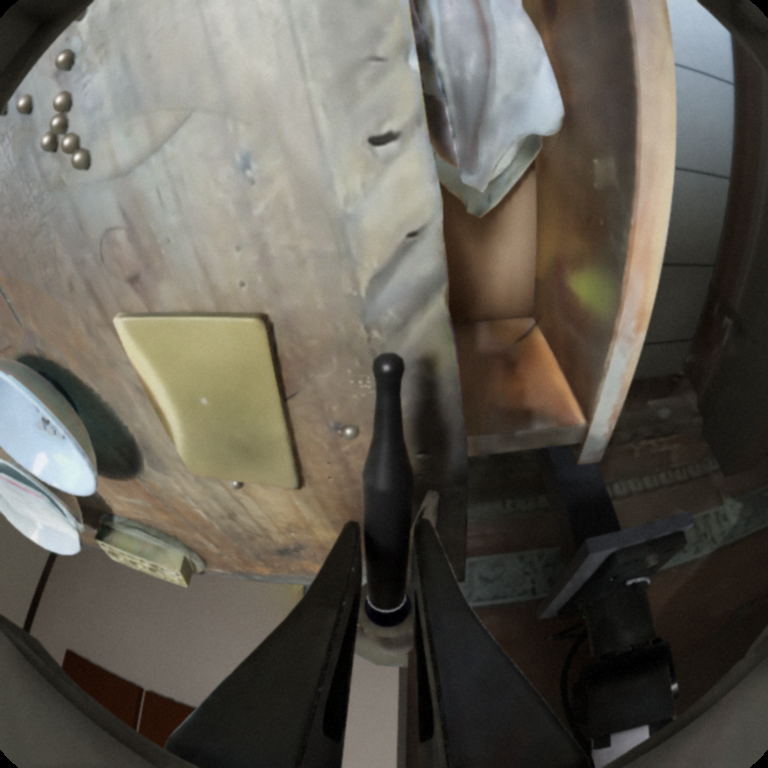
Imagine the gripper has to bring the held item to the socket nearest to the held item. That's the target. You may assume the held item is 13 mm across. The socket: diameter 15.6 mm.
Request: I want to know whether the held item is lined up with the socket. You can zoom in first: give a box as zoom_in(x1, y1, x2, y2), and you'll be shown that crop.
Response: zoom_in(290, 500, 440, 650)
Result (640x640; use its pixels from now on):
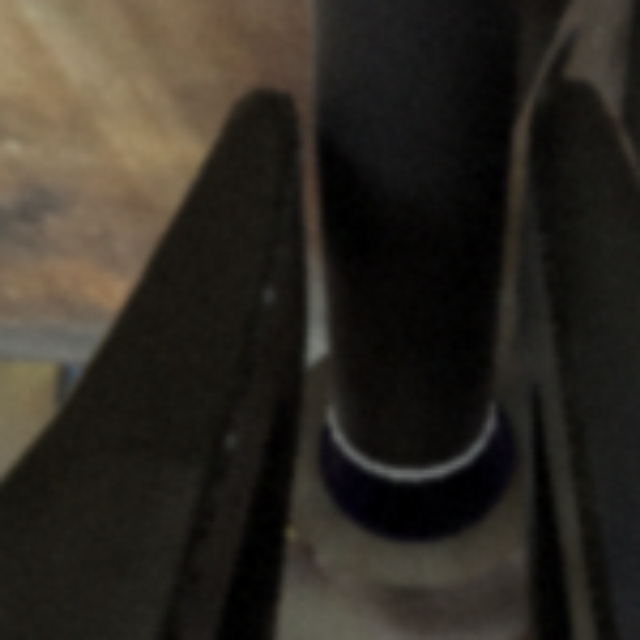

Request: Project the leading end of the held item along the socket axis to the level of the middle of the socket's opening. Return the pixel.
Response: (419, 458)

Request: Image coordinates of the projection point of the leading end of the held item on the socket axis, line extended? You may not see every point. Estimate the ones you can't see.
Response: (408, 420)

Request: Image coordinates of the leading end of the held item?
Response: (411, 426)

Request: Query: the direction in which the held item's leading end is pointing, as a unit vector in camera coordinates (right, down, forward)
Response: [0.00, 0.91, 0.42]

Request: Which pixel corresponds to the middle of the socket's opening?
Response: (416, 452)

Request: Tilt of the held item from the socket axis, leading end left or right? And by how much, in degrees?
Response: 4 degrees left

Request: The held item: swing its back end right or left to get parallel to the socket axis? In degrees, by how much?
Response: 4 degrees left

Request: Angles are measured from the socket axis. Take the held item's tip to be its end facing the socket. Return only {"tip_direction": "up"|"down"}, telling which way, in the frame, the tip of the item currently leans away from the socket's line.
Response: {"tip_direction": "down"}

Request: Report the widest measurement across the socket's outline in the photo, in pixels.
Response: 179

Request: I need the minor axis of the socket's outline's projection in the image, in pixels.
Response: 162

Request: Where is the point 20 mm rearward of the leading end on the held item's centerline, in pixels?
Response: (412, 288)
